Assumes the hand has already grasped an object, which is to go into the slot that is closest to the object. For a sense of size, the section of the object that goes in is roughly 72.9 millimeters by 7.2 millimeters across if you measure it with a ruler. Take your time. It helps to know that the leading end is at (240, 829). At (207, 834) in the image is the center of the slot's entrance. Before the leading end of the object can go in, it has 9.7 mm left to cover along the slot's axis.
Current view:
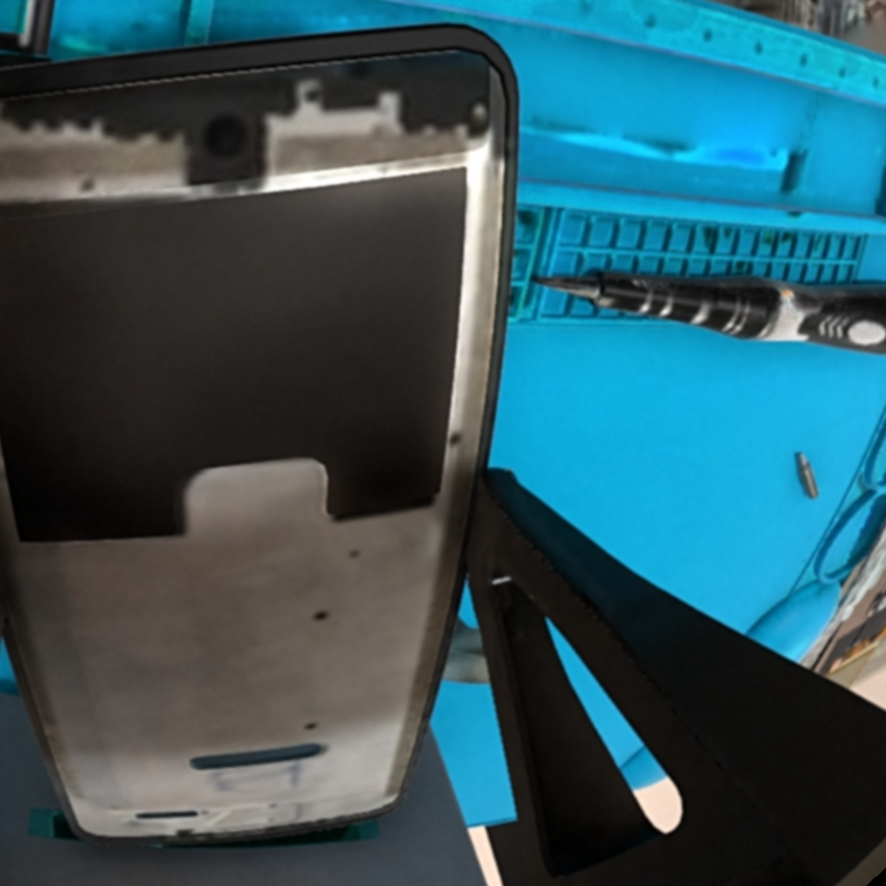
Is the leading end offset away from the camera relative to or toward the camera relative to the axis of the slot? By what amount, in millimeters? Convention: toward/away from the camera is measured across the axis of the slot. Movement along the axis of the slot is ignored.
toward, 0.5 mm
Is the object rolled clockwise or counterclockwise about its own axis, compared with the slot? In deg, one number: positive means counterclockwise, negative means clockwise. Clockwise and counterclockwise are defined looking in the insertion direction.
2
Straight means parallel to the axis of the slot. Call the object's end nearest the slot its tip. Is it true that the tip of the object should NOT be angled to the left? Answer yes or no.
no
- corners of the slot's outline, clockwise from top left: (51, 811), (355, 814), (361, 838), (48, 836)
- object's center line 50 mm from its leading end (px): (233, 727)
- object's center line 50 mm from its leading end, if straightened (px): (277, 729)
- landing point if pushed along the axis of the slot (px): (234, 843)
